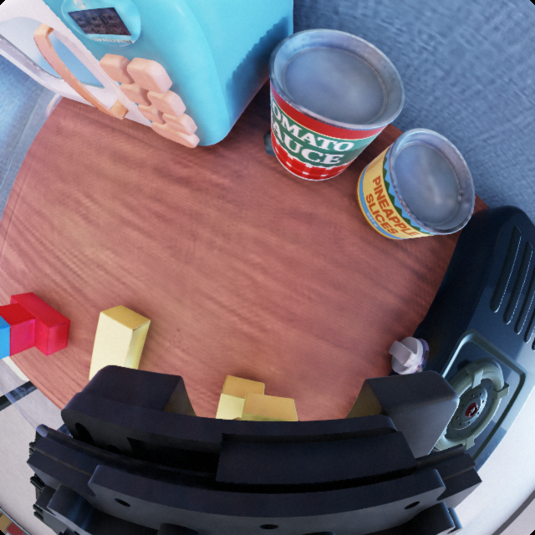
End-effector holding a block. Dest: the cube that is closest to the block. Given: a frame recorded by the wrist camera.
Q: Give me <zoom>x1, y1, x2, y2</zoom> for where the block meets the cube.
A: <zoom>140, 320, 330, 510</zoom>
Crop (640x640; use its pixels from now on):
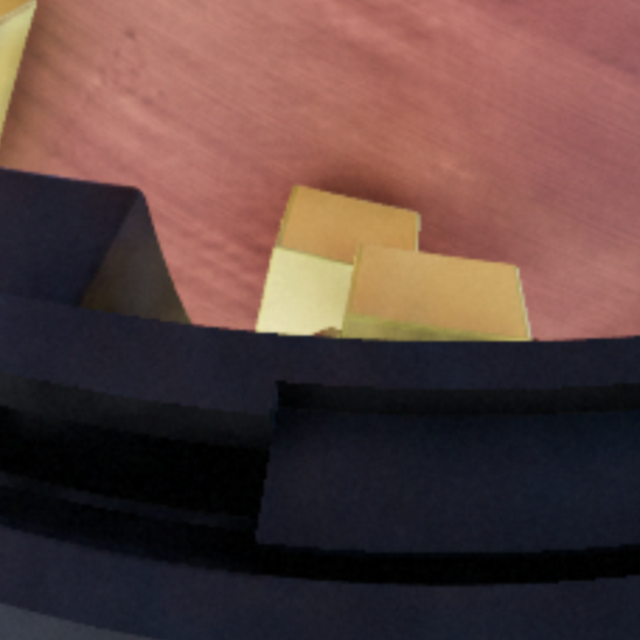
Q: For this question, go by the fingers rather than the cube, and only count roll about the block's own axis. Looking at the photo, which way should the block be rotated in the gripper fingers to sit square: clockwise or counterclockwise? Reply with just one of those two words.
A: counterclockwise
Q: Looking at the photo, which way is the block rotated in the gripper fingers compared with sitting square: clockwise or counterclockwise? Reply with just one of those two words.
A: clockwise
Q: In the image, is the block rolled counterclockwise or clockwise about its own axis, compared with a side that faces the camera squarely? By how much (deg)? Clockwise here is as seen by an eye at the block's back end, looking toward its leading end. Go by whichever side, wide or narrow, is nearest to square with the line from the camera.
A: Clockwise, 9 degrees
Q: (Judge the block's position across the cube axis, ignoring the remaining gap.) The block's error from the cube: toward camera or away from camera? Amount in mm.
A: Toward camera, 6.8 mm.
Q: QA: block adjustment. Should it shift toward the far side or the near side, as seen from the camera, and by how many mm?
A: Far side, 6.8 mm
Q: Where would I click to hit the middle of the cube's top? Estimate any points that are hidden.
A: (331, 321)
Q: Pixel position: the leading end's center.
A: (424, 317)
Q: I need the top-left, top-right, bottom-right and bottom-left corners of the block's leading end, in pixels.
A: (356, 239), (518, 263), (489, 386), (335, 364)
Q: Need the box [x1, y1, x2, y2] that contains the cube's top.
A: [248, 245, 419, 389]
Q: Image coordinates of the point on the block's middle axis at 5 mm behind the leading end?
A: (424, 329)
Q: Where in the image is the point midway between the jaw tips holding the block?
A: (416, 348)
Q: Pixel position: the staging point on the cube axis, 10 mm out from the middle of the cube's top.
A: (326, 350)
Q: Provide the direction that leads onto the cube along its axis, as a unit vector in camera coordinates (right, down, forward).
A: [-0.01, -0.04, 1.00]
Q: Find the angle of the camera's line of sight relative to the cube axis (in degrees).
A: 36 degrees
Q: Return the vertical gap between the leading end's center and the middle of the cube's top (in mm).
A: 5.3 mm
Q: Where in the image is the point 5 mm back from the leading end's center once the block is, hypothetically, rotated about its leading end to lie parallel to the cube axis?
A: (424, 331)
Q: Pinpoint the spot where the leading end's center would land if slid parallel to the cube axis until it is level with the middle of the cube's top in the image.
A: (424, 302)
